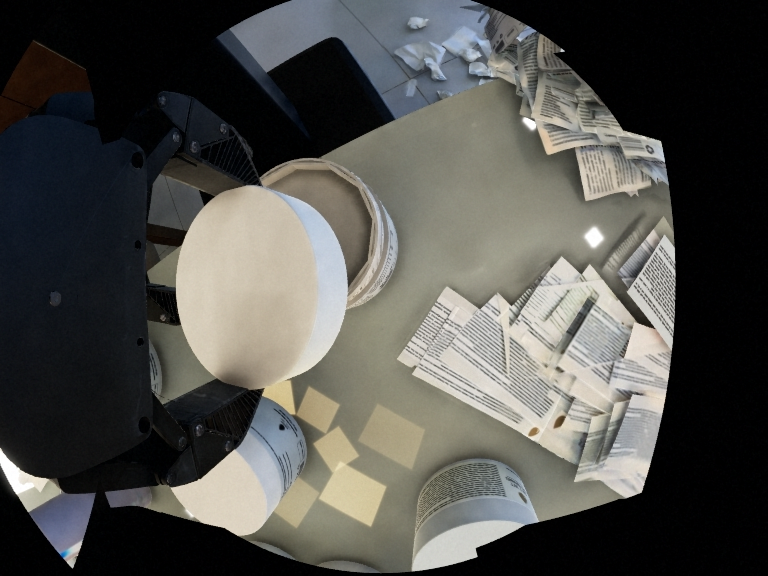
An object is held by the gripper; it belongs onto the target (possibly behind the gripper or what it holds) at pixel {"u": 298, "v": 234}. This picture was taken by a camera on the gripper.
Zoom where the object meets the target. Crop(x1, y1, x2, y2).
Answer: crop(150, 90, 570, 510)
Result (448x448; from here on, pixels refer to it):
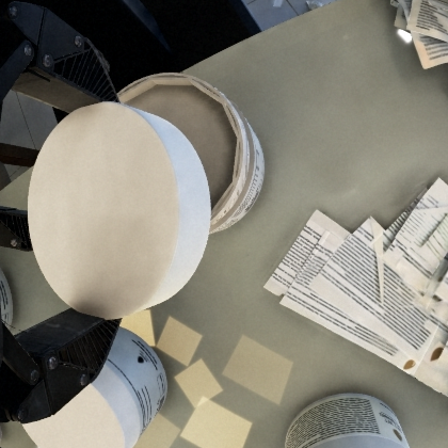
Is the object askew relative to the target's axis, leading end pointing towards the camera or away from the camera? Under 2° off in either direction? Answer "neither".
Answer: Towards
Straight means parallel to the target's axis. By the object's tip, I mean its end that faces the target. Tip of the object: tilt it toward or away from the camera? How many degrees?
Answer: Away, 13°
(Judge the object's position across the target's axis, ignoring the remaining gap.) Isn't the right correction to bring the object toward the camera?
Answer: Yes
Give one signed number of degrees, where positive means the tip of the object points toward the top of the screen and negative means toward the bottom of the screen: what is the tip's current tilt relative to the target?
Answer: 2
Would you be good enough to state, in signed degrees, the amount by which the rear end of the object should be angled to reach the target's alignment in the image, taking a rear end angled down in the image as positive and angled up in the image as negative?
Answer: -2°
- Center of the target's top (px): (158, 153)
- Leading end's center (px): (123, 210)
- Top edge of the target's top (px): (174, 72)
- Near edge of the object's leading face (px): (209, 229)
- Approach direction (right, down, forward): [0.13, -0.01, 0.99]
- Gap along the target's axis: 17.5 mm
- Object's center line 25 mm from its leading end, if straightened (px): (98, 210)
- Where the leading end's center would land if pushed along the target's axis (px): (138, 209)
